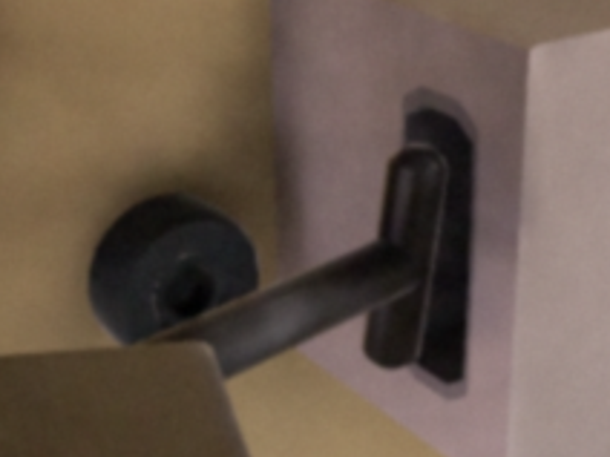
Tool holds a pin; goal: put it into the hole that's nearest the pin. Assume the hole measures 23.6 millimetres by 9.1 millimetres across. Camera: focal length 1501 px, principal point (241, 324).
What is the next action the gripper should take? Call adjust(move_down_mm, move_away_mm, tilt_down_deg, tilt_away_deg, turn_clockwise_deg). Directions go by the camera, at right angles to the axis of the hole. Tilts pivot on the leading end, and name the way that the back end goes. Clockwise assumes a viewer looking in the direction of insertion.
adjust(0.0, -0.4, -6, 14, -7)

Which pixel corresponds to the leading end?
(421, 252)

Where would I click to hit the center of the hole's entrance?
(435, 248)

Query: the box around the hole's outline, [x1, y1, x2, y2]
[400, 96, 475, 396]

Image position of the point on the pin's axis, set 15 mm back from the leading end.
(298, 308)

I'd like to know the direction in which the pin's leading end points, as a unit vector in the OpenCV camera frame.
[0.70, -0.32, 0.65]

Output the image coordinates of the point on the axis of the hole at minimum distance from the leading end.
(423, 251)

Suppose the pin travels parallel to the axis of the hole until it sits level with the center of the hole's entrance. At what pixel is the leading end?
(432, 249)

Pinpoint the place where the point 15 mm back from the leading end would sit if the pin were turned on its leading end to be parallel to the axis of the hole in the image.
(264, 296)
